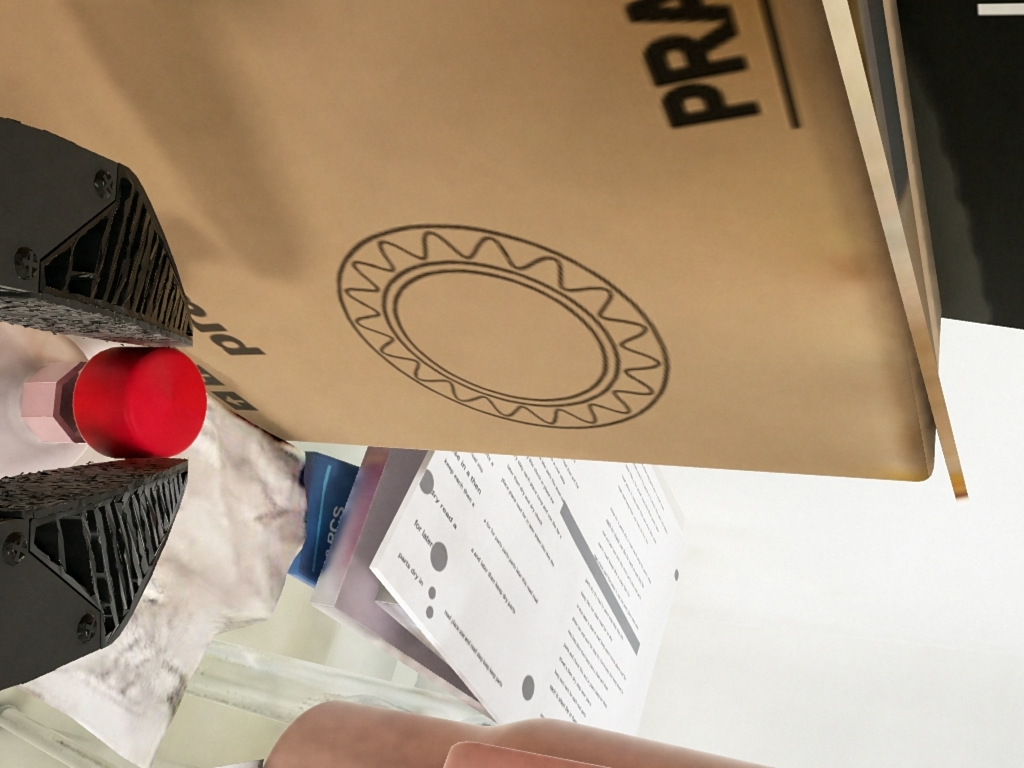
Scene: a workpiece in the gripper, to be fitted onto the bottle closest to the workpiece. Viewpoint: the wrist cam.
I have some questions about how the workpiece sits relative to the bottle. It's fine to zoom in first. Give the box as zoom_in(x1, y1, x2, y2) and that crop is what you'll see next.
zoom_in(50, 310, 240, 500)
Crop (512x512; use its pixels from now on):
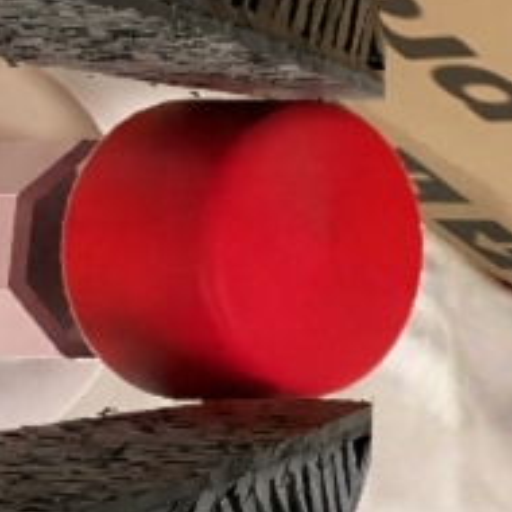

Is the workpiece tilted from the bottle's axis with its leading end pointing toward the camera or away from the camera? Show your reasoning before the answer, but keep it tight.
Leading end at [176, 249]
10 mm back along its center line: [273, 249]
If it were straight, that would be at [257, 250]
The difference has a component of 17.0 px away from the camera
At about 11.15 px/mm, that's 17.0 / 11.15 = 1.5 mm
Its rear end leans asin(1.5 / 10) = 9° that way, so its leading end points toward the camera
Final answer: Toward

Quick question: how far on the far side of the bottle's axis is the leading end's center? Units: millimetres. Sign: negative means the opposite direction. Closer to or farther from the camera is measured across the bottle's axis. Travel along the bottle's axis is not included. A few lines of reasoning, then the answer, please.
Leading end at [176, 249], bottle at [117, 249]
Gap along the axis ≈ 7.3 mm
Pushed straight on, it lands at [120, 249]
Its miss has a component of 3.1 px away from the camera
Scale that way ≈ 11.34 px/mm
Offset = 3.1 / 11.34 = 0.3 mm
Final answer: 0.3
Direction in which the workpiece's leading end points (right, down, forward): [-0.93, 0.01, 0.37]
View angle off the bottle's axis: 34 degrees
